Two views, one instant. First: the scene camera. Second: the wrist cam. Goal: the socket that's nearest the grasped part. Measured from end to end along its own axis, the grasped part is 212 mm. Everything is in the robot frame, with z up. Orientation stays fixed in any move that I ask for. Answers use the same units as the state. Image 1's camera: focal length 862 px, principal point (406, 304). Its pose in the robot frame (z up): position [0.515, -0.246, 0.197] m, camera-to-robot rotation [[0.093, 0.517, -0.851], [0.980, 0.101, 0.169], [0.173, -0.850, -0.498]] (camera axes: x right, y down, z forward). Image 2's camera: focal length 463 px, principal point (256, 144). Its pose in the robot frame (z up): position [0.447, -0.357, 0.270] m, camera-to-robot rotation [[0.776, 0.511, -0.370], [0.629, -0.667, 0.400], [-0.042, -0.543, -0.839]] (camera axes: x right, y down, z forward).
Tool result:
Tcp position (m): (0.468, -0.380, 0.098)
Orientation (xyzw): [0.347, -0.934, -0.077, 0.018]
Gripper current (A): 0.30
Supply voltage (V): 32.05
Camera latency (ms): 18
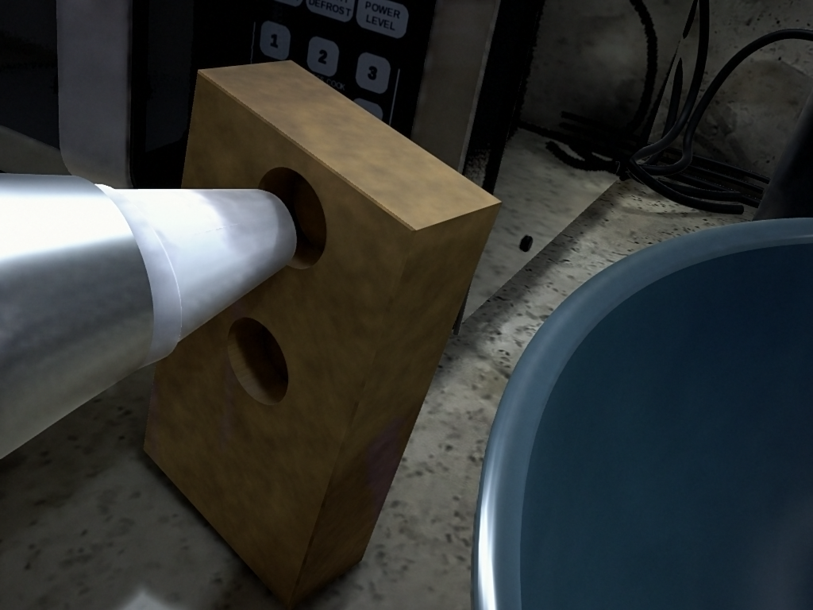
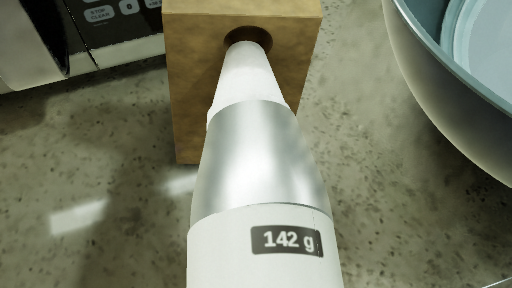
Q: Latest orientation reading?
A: [0.347, -0.934, -0.077, 0.018]
